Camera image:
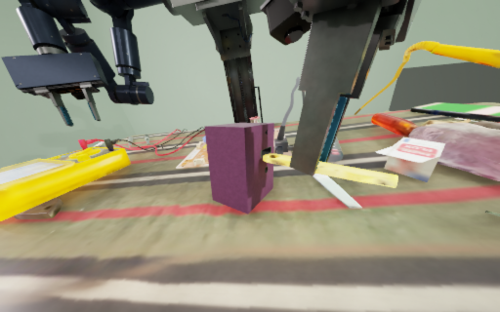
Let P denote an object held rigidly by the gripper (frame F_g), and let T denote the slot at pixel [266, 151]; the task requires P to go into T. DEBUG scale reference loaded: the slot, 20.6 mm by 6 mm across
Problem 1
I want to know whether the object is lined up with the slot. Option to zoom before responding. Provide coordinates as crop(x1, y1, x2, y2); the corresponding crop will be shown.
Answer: crop(240, 100, 350, 210)
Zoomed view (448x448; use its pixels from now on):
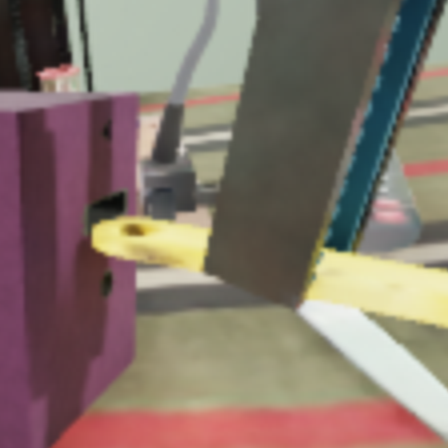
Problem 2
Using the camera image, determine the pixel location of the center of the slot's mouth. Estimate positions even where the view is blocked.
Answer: (107, 210)
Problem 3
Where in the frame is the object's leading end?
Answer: (99, 229)
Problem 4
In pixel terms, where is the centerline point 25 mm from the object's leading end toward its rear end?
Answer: (201, 249)
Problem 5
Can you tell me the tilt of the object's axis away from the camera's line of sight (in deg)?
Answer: 57
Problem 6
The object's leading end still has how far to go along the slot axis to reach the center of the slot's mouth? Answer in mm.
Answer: 1.4 mm
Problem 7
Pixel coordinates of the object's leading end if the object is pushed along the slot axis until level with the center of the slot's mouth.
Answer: (93, 229)
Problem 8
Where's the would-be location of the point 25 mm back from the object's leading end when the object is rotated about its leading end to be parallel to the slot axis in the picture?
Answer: (207, 245)
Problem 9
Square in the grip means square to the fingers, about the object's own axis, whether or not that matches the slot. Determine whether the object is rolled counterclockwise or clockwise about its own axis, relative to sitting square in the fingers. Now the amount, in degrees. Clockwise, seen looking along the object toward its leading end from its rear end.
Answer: 1° counterclockwise
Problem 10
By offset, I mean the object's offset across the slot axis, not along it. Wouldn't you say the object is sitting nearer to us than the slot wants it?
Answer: Yes
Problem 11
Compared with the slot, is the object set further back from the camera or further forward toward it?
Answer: Further forward
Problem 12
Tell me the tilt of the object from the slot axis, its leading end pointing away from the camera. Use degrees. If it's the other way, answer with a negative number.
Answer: +7
